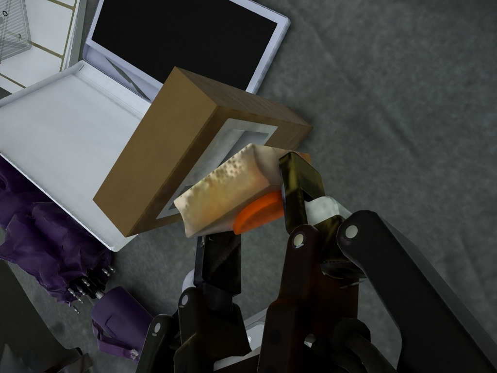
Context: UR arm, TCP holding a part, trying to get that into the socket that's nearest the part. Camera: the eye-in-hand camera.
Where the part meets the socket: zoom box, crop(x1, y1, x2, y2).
crop(90, 0, 360, 270)
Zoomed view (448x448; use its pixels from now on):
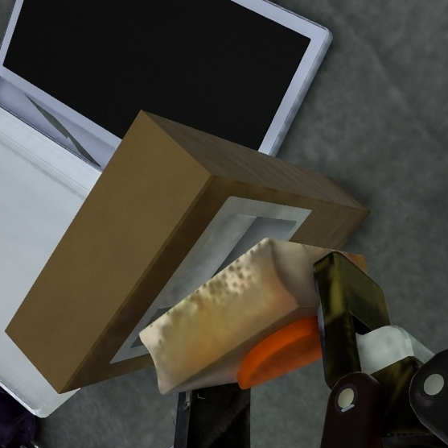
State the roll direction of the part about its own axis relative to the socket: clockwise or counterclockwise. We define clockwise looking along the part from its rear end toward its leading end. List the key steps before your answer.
Across its leading end, its midline runs from (199,330) to (320,246)
Matched to the socket, that would run from (194,330) to (324,247)
So it's rolled about 5° counterclockwise
=> Counterclockwise
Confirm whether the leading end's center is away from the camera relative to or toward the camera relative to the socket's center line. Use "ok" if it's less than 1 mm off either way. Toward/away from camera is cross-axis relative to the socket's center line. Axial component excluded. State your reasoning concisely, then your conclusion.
Leading end at (255,291), socket at (220,279)
Gap along the axis ≈ 18.4 mm
Pushed straight in, it lands at (211,248)
Its miss has a component of 27.7 px toward the camera
Scale that way ≈ 1.12 px/mm
Offset = 27.7 / 1.12 = 24.7 mm
=> Toward
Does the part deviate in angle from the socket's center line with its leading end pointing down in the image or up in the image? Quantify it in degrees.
Up, 21°
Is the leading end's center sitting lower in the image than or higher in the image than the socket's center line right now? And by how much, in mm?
Higher, 4.9 mm
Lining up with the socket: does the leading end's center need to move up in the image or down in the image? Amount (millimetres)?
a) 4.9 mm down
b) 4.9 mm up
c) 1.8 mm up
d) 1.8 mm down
a
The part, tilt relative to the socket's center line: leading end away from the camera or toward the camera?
Away
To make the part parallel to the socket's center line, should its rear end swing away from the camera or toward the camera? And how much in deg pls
Away, 4°
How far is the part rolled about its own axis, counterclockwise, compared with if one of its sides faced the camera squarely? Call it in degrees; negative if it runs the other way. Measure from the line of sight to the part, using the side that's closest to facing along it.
32
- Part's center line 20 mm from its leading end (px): (283,355)
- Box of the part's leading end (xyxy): [136, 235, 363, 332]
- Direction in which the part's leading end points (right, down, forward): [-0.39, -0.88, 0.28]
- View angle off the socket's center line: 71°
